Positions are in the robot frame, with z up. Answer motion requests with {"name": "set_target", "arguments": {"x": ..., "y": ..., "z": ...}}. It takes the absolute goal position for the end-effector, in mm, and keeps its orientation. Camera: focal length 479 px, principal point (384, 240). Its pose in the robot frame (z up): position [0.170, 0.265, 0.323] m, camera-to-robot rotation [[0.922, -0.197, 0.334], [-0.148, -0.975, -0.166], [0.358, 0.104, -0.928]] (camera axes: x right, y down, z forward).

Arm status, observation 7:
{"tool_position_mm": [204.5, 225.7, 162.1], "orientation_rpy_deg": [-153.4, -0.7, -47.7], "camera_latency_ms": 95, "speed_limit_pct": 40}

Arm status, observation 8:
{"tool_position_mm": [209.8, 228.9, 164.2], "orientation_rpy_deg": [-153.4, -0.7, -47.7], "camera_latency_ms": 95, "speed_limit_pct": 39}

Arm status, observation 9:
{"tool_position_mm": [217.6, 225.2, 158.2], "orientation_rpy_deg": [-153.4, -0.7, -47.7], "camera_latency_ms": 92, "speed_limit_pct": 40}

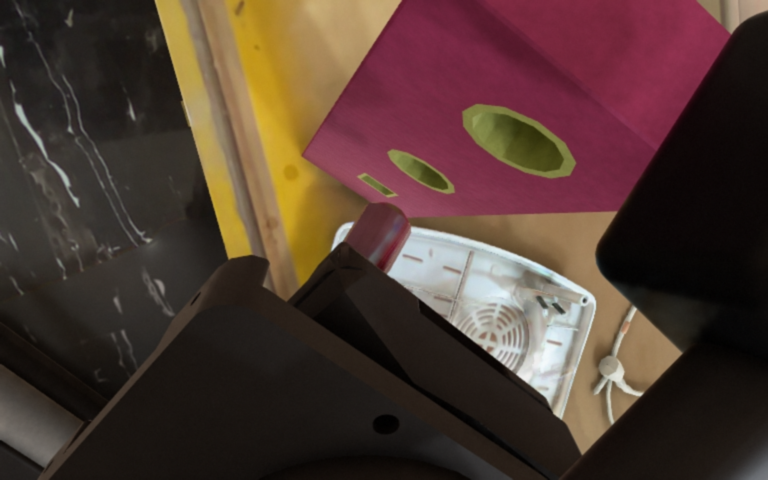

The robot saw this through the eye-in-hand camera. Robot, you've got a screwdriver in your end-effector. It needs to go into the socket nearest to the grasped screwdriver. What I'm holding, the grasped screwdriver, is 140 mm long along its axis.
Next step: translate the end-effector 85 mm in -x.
{"name": "set_target", "arguments": {"x": 132.6, "y": 225.2, "z": 158.2}}
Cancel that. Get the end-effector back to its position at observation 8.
{"name": "set_target", "arguments": {"x": 209.8, "y": 228.9, "z": 164.2}}
